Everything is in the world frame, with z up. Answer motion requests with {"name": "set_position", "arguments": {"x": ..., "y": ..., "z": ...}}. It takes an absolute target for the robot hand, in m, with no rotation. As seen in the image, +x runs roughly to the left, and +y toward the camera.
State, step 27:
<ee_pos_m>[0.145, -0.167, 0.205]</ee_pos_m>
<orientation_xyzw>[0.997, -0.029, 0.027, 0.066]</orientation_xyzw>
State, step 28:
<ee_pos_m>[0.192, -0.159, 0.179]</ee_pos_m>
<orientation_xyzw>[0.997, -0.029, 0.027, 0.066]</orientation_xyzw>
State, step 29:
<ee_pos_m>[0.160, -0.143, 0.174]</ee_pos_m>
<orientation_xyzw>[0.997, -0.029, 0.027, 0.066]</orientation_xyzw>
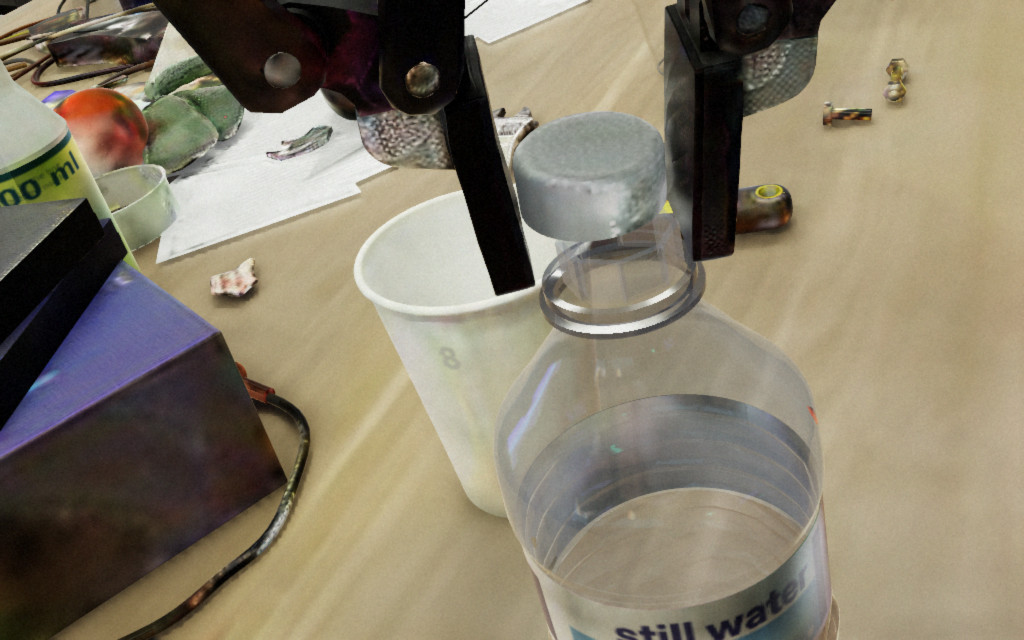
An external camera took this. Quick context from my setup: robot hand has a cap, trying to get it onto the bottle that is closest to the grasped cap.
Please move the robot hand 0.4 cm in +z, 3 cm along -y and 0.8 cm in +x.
{"name": "set_position", "arguments": {"x": 0.168, "y": -0.173, "z": 0.178}}
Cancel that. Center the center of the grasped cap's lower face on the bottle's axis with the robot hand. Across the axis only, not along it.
{"name": "set_position", "arguments": {"x": 0.158, "y": -0.137, "z": 0.174}}
